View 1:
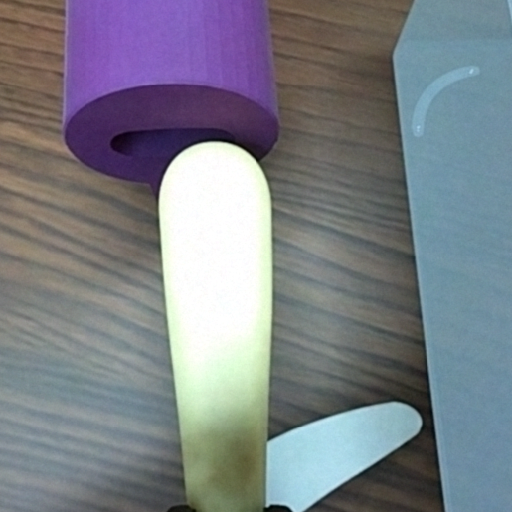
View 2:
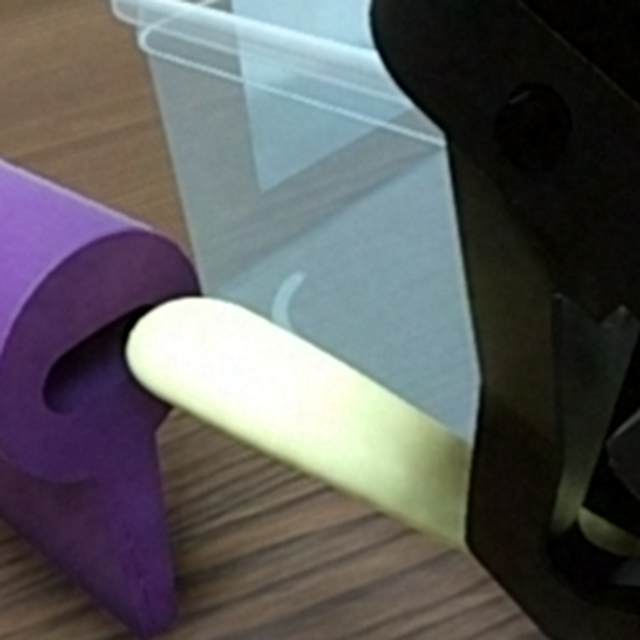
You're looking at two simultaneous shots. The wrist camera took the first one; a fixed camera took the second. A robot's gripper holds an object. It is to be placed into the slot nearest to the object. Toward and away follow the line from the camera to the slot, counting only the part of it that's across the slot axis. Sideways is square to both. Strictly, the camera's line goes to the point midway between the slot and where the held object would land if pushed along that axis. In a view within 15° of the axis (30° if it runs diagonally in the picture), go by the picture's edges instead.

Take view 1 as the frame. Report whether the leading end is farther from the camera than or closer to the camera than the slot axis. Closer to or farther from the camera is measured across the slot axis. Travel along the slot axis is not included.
Closer
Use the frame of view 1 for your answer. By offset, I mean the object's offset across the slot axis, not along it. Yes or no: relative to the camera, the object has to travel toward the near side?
No
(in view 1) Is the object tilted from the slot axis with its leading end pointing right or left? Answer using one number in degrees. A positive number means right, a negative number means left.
1
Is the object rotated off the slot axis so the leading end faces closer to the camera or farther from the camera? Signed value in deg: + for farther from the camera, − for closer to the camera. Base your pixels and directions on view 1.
1
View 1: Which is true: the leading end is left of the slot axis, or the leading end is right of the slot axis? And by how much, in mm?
Right, 8 mm
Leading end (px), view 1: [212, 144]
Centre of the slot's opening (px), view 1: [173, 143]
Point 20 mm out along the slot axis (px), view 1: [176, 231]
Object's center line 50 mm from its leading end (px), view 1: [224, 392]
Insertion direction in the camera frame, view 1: [-0.05, -0.96, 0.28]
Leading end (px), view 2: [150, 323]
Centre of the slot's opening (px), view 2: [106, 358]
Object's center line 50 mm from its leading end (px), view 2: [392, 454]
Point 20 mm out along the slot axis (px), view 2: [189, 407]
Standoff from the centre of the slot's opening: 2 mm
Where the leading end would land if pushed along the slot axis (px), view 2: [140, 318]
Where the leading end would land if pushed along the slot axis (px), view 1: [211, 133]
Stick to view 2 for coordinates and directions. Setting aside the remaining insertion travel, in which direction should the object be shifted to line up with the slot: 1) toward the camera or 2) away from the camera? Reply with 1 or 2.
1
